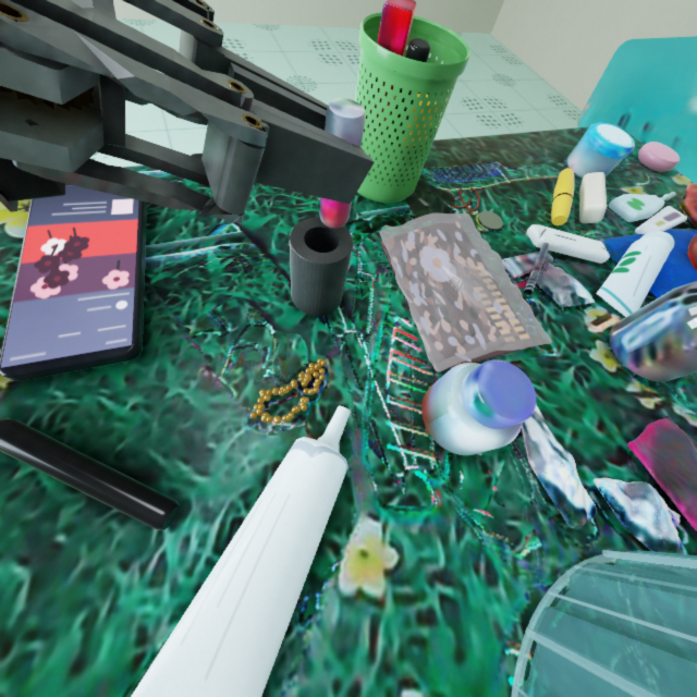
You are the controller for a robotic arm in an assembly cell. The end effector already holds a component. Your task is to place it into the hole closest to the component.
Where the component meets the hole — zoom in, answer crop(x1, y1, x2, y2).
crop(230, 90, 450, 310)
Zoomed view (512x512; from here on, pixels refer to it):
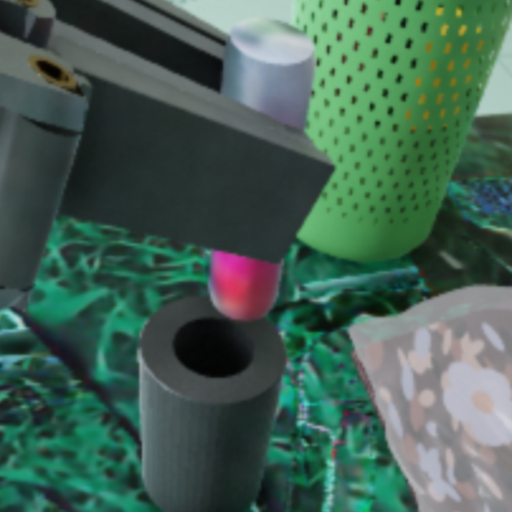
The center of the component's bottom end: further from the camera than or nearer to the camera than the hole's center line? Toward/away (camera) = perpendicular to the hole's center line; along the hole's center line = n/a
further
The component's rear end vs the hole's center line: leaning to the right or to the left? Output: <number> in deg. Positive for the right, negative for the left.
0
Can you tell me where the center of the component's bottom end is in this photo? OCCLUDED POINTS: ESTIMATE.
(242, 299)
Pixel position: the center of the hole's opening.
(214, 347)
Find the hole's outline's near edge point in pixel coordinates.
(210, 377)
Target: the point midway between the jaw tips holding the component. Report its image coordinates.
(259, 154)
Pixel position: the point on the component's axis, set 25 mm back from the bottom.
(252, 209)
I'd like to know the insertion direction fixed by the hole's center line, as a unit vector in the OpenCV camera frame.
[-0.15, 0.45, 0.88]
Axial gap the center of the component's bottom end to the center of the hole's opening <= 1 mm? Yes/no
no
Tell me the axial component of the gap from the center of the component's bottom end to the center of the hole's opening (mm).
8 mm
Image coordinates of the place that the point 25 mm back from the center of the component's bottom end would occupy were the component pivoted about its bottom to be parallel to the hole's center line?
(253, 210)
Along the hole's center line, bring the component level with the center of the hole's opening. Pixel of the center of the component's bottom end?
(239, 324)
